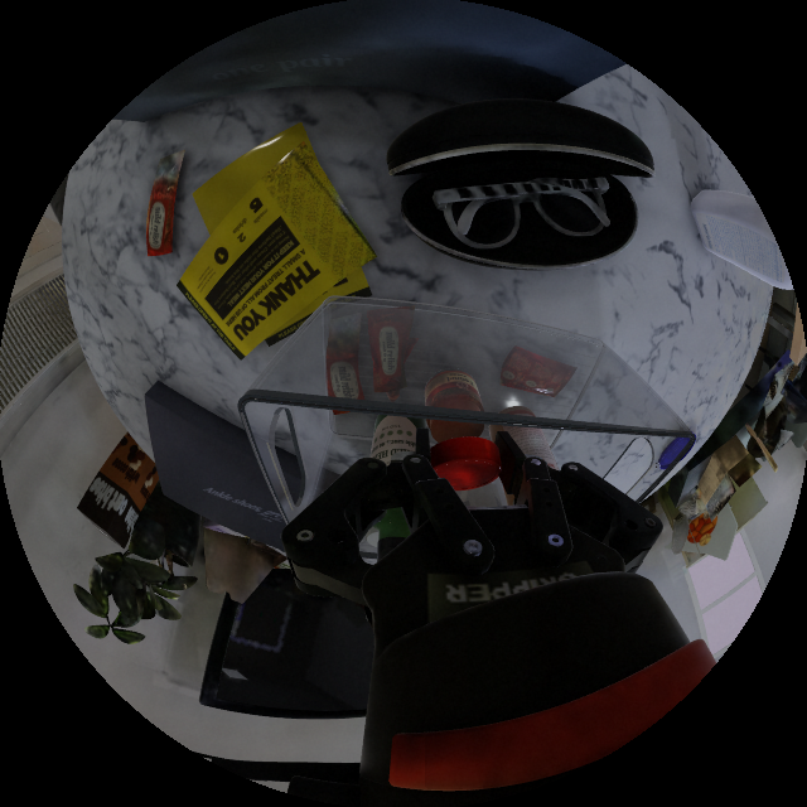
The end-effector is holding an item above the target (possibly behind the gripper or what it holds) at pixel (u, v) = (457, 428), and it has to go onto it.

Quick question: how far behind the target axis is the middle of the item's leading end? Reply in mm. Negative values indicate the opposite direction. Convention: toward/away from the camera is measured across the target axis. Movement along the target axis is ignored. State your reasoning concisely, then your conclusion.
Leading end at (461, 457), target at (457, 428)
Gap along the axis ≈ 39.9 mm
Pushed straight on, it lands at (454, 412)
Its miss has a component of 16.1 px toward the viewer
Scale that way ≈ 1.03 px/mm
Offset = 16.1 / 1.03 = 15.6 mm
So: -15.6
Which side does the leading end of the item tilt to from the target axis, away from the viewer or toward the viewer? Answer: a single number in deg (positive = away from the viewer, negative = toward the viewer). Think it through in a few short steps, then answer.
Leading end at (461, 457)
10 mm back along its center line: (463, 472)
If it were straight, that would be at (464, 470)
The difference has a component of 1.9 px away from the viewer
At about 1.04 px/mm, that's 1.9 / 1.04 = 1.8 mm
Its rear end leans asin(1.8 / 10) = 10° that way, so its leading end points toward the viewer
So: -10
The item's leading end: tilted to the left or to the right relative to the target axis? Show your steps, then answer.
Leading end at (461, 457)
10 mm back along its center line: (463, 472)
If it were straight, that would be at (464, 470)
The difference has a component of 0.8 px to the left
At about 1.76 px/mm, that's 0.8 / 1.76 = 0.5 mm
Its rear end leans asin(0.5 / 10) = 3° that way, so its leading end points to the right
So: right
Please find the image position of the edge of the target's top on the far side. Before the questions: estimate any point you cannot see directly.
(460, 446)
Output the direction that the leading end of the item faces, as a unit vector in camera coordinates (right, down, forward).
[0.02, -0.76, 0.65]
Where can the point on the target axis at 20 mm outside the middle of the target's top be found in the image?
(461, 449)
